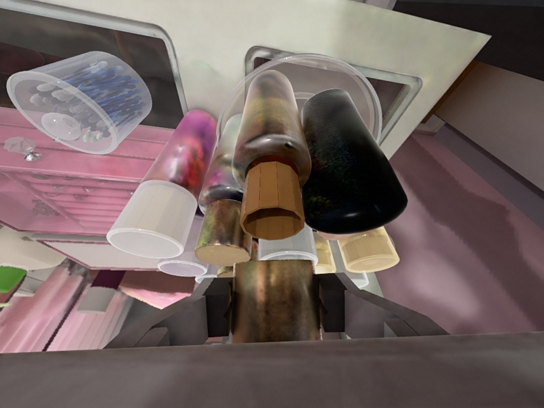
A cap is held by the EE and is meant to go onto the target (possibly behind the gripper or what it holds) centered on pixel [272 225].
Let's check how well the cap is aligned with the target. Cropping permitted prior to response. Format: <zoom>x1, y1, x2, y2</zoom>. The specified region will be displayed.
<zoom>160, 170, 370, 380</zoom>
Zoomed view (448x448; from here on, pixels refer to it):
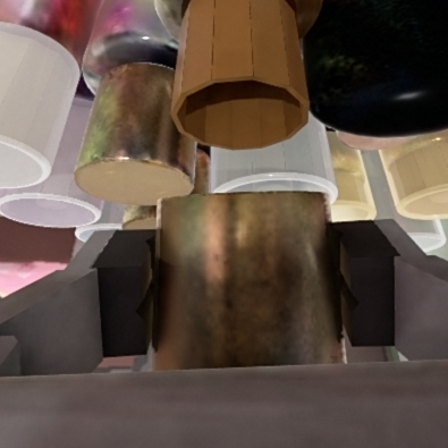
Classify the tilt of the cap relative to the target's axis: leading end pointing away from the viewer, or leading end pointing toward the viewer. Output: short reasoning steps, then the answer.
If it were straight, the cap would be seen about 70° from end-on
It's seen about 87° from end-on
Its back end leans 87 - 70 = 17° away from the viewer, so its leading end points toward the viewer
Answer: Toward
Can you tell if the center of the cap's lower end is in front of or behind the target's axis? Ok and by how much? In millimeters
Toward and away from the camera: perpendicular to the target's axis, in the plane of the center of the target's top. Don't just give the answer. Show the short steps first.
Leading end at (243, 197), target at (241, 119)
Gap along the axis ≈ 16.2 mm
Pushed straight on, it lands at (241, 136)
Its miss has a component of 17.5 px away from the viewer
Scale that way ≈ 1.97 px/mm
Offset = 17.5 / 1.97 = 8.9 mm
Answer: Behind, 8.9 mm
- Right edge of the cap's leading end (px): (327, 194)
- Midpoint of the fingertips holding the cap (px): (245, 250)
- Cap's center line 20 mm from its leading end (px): (246, 294)
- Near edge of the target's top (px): (239, 75)
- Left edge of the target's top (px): (171, 121)
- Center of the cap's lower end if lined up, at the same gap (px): (243, 182)
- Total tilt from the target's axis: 17°
